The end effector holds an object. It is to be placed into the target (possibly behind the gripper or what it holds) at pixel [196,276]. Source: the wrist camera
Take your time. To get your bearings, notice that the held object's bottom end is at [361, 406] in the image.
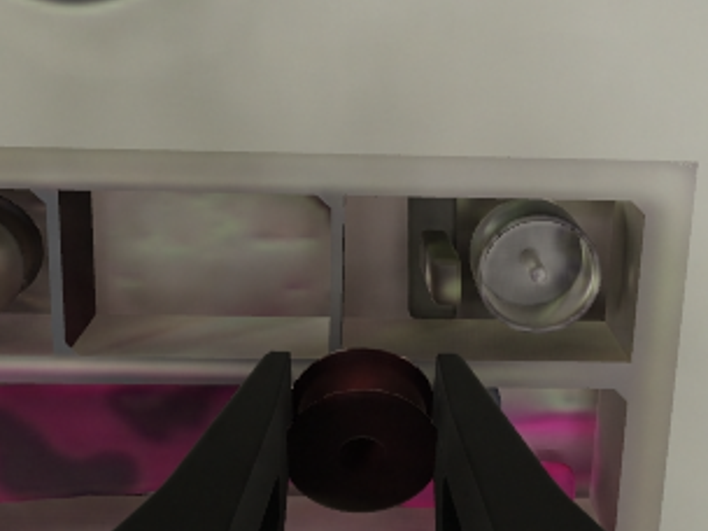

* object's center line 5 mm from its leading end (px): [361, 434]
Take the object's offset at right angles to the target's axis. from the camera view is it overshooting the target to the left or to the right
to the right
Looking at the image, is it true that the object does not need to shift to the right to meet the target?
Yes
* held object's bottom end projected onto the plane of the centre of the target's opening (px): [362, 329]
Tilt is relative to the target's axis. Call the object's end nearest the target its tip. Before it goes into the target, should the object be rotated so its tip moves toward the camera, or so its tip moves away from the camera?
It should be rotated so its tip moves away from the camera.
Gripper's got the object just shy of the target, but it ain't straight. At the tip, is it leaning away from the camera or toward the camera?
Toward
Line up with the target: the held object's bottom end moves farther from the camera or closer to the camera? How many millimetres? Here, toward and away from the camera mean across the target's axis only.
3.1 mm closer
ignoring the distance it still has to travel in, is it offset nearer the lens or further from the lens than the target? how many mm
further from the lens, 3.1 mm
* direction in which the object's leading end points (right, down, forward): [-0.03, -0.37, 0.93]
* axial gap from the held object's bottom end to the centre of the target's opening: 22.3 mm
